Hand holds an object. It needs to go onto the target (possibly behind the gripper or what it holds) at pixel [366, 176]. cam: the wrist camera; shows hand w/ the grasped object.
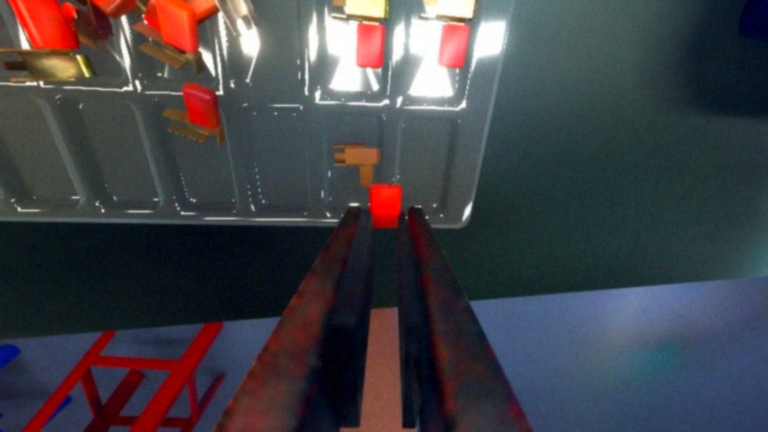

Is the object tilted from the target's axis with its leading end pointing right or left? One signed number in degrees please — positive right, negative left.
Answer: +6
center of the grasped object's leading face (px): (385, 203)
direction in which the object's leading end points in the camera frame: [0.02, -0.38, 0.92]
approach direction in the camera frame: [-0.08, -0.42, 0.90]
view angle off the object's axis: 20°
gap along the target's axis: 26.1 mm
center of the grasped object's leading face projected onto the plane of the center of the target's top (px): (378, 175)
